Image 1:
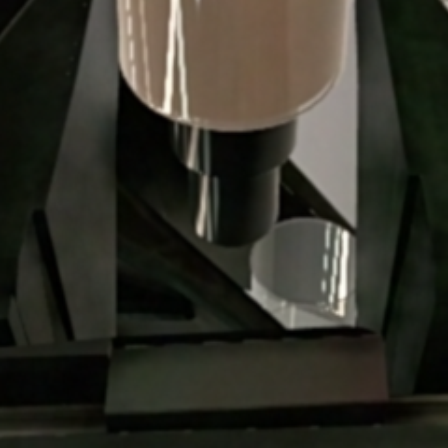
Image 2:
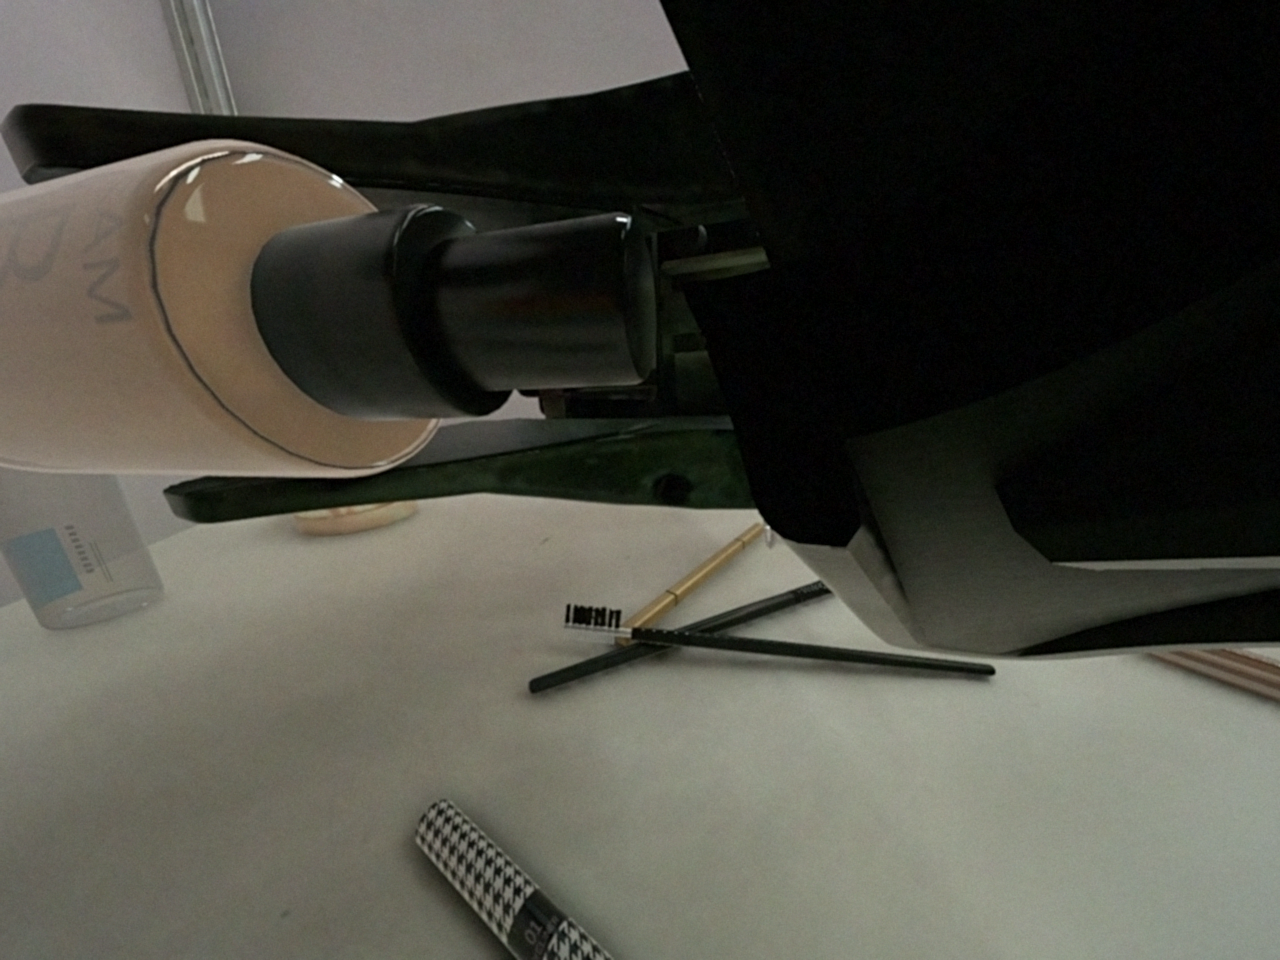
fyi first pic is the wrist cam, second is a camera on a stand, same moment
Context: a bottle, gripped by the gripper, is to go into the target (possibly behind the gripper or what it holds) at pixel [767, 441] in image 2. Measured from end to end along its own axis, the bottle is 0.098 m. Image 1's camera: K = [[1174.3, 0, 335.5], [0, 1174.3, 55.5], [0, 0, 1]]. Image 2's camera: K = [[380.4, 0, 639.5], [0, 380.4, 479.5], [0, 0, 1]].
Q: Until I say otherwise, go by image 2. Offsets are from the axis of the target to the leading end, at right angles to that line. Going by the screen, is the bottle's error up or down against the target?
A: The error is up on the screen.

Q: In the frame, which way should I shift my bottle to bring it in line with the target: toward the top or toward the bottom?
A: bottom

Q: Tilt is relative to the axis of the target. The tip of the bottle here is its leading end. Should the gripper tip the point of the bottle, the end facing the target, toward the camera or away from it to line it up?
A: Toward the camera

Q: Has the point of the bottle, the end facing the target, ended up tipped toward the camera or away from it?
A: Away from it

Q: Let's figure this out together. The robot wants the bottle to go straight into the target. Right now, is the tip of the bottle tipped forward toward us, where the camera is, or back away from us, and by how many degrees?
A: Back away from us, 2 degrees.
